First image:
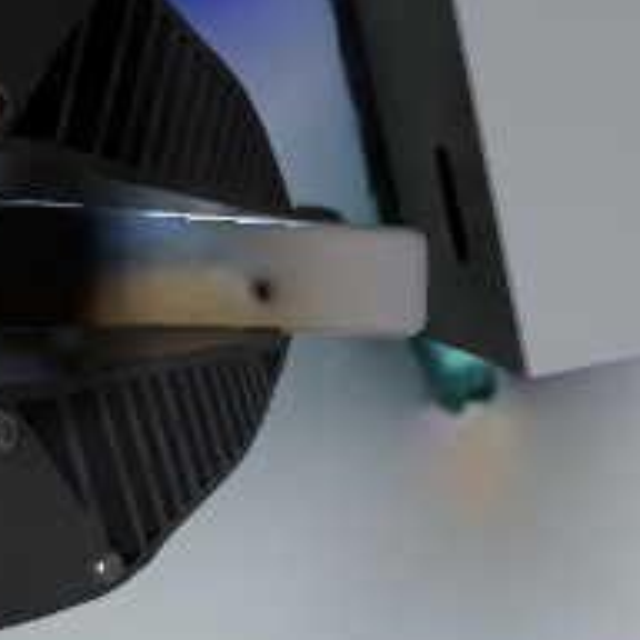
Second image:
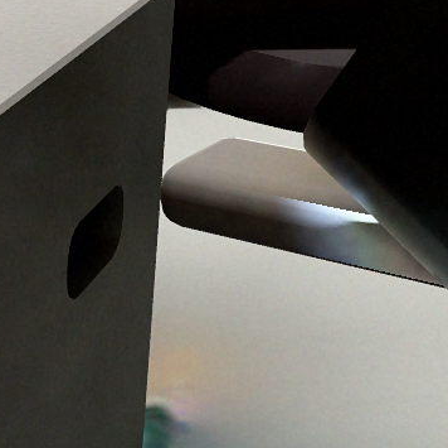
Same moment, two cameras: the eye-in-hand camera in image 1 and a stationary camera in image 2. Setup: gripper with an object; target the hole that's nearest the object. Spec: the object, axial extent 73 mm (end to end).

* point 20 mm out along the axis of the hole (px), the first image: (310,226)
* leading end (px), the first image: (425,283)

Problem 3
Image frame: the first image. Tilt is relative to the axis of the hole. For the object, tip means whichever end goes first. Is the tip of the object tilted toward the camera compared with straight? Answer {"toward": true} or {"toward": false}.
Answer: {"toward": false}

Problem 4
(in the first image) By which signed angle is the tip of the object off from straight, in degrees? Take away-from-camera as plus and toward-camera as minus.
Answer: +5.7°

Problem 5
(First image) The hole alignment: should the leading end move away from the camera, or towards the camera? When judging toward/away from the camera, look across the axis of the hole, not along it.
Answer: away

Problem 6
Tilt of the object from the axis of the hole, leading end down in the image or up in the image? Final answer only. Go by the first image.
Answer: down

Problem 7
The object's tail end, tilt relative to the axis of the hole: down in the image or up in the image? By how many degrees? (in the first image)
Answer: up, 12.7°
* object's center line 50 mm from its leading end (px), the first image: (19,264)
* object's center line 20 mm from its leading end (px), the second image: (344,208)
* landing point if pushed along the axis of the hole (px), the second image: (129,165)
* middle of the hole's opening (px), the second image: (96,241)
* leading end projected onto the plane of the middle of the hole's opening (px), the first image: (474,274)
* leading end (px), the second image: (186,176)
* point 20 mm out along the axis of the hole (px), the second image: (265,277)
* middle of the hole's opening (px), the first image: (451,204)
